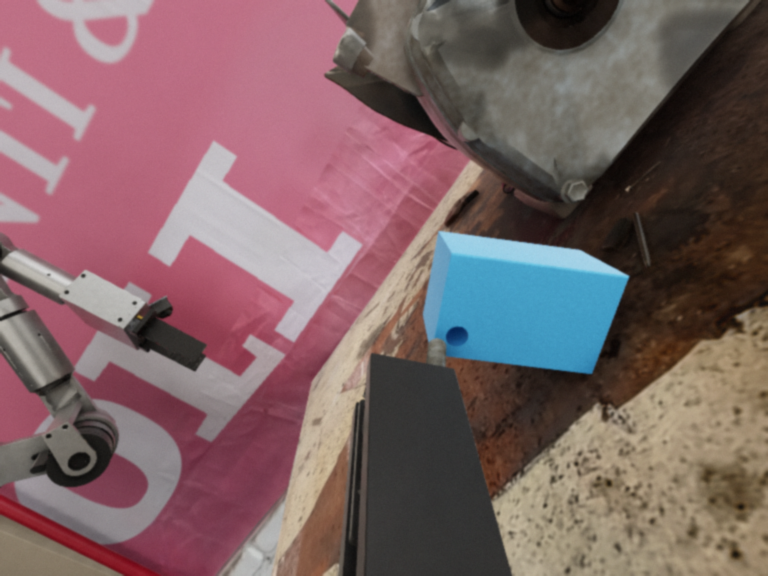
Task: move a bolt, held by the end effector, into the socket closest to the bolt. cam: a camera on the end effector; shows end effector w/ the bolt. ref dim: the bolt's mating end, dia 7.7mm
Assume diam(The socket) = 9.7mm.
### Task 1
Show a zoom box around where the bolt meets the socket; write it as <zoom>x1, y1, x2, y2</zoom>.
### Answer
<zoom>370, 310, 470, 410</zoom>
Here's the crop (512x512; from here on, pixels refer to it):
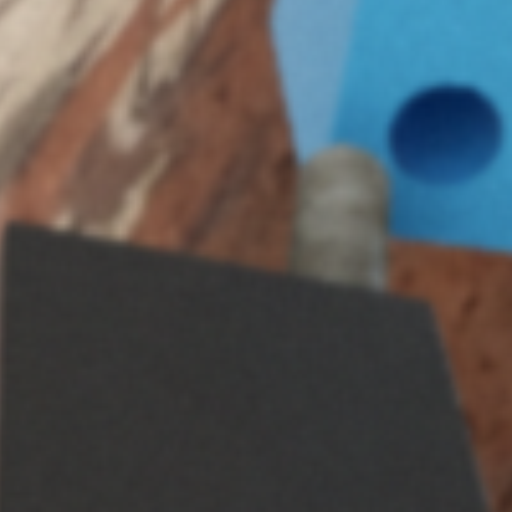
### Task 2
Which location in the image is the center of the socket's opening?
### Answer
(445, 135)
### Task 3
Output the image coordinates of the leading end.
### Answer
(344, 184)
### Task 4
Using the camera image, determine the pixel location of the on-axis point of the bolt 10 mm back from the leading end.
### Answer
(338, 257)
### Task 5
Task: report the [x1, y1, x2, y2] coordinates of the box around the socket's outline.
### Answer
[388, 84, 503, 186]
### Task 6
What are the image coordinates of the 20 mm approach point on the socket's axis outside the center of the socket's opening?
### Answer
(491, 260)
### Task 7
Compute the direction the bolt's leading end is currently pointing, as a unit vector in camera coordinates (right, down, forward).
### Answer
[0.17, -0.43, 0.88]
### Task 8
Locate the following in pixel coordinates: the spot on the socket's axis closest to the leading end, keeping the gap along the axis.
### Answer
(456, 163)
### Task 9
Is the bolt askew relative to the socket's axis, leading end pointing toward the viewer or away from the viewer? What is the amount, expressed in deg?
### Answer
2 degrees toward
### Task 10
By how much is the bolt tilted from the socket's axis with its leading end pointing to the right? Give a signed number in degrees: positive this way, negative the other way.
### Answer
11
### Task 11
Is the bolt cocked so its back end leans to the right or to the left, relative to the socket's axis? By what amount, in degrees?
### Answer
11 degrees left
